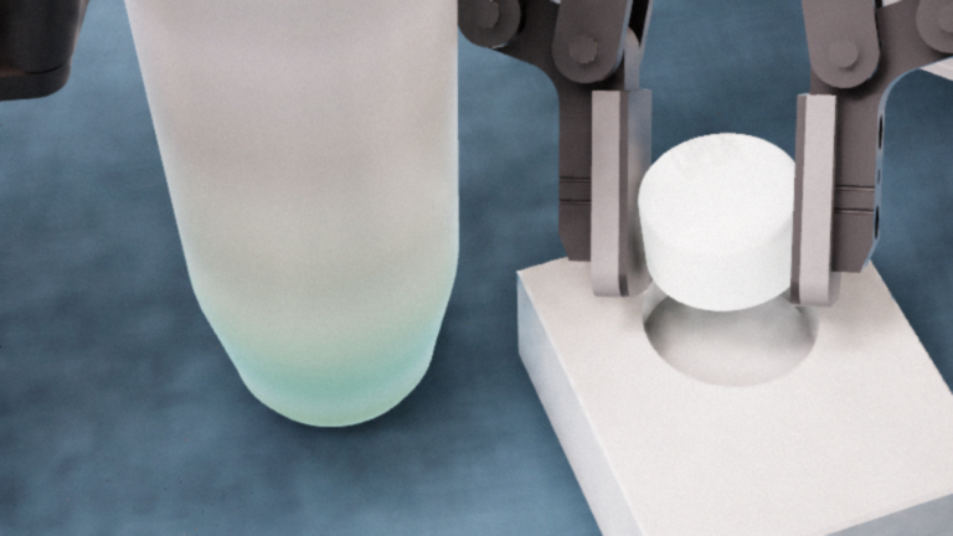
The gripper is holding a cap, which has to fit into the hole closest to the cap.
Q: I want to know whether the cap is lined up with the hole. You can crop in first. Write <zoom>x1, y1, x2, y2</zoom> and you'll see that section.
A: <zoom>540, 130, 880, 470</zoom>
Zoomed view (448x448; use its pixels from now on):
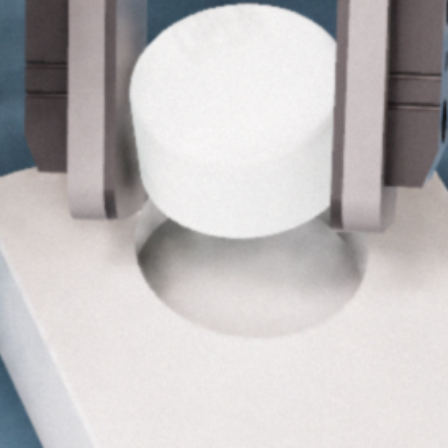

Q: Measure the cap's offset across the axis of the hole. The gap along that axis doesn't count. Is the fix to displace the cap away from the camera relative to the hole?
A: No

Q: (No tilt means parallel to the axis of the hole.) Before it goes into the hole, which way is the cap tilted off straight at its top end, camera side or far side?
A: Far side

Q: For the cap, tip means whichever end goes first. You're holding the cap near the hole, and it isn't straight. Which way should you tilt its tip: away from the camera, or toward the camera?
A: away

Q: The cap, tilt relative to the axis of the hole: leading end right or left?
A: right

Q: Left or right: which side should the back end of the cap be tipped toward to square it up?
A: Right
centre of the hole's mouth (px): [251, 243]
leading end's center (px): [247, 157]
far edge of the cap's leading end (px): [255, 79]
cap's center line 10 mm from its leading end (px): [241, 109]
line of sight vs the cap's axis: 43°
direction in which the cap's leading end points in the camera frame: [0.17, 0.67, 0.73]
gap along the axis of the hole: 1.2 cm
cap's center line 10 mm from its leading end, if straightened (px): [251, 111]
